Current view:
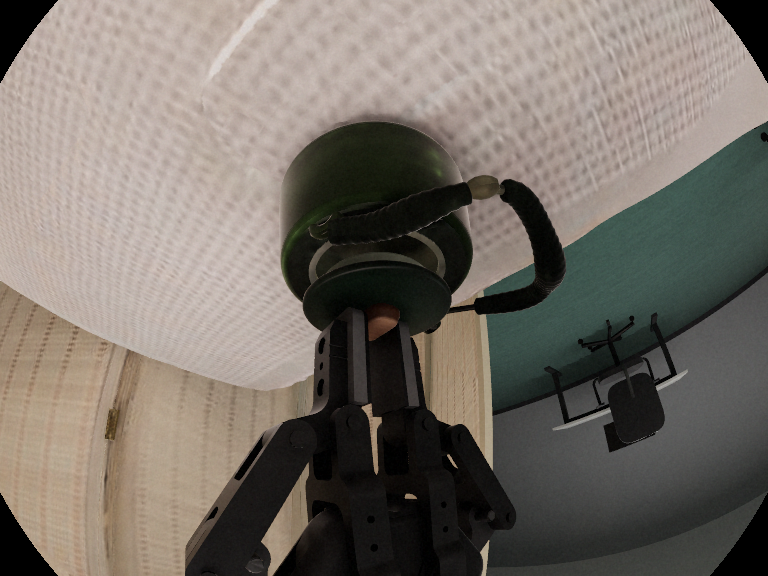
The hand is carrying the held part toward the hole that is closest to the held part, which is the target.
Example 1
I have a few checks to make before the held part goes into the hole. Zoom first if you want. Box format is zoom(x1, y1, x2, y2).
zoom(260, 160, 480, 380)
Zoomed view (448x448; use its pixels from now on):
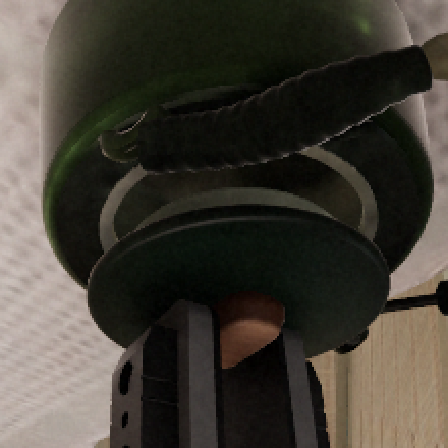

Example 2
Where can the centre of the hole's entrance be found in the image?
(239, 239)

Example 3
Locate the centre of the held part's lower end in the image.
(236, 257)

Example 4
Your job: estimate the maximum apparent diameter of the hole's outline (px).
253 px

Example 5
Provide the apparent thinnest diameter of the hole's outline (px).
157 px

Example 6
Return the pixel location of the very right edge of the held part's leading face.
(345, 250)

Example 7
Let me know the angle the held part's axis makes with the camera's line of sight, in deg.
56°

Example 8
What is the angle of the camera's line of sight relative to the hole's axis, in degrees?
52°

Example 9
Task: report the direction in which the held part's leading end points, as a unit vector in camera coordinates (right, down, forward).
[-0.06, -0.83, 0.56]

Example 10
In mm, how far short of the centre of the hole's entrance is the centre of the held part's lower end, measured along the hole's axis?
3 mm

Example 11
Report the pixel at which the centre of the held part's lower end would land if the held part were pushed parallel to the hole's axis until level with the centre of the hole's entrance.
(235, 247)

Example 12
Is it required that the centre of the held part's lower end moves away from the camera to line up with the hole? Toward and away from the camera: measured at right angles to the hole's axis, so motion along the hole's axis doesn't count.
no

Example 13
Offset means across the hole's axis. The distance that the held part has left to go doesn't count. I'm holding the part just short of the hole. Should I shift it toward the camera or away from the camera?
I should shift it toward the camera.

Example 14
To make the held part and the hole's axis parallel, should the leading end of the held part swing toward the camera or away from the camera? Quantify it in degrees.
away, 2°
